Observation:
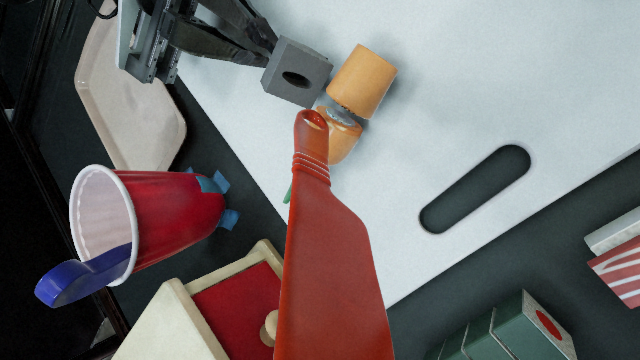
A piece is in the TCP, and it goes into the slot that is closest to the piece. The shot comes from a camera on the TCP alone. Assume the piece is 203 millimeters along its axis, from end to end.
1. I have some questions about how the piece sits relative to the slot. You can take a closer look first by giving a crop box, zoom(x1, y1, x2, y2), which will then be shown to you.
zoom(270, 50, 410, 190)
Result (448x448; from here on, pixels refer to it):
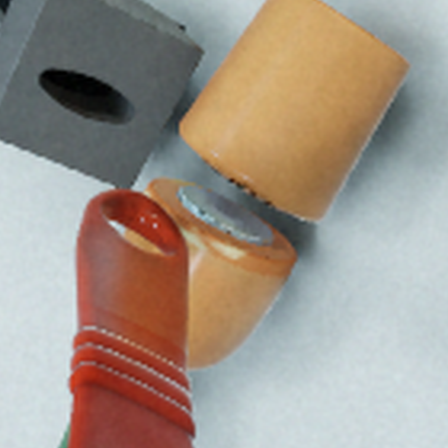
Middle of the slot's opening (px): [88, 97]
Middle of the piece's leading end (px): [133, 205]
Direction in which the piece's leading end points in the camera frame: [-0.05, -0.57, 0.82]
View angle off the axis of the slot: 24°
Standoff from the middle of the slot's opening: 33.4 mm
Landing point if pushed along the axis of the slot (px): [92, 142]
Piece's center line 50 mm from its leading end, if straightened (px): [214, 333]
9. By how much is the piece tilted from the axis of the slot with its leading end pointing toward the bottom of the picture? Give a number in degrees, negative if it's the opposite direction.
3
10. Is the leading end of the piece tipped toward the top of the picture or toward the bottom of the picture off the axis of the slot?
Down
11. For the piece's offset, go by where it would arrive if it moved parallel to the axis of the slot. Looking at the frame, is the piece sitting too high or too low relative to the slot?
Too low
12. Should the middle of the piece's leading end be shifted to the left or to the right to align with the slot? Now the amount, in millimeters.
Left, 0.7 mm
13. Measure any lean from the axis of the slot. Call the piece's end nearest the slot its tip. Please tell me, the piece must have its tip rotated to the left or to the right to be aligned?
To the left.
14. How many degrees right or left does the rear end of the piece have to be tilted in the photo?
14° right.
